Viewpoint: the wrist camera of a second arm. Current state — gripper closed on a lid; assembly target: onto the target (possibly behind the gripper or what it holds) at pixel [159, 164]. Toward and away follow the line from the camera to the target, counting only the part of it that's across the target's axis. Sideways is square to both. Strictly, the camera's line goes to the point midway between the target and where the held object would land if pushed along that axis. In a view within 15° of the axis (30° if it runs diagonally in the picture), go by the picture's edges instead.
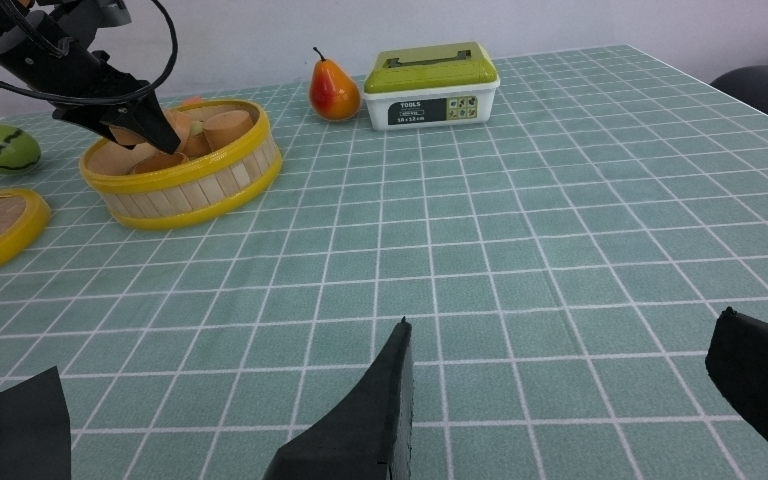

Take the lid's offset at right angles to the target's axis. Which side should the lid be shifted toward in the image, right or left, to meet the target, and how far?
Left, 6 mm
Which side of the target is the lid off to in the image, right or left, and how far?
Right, 6 mm
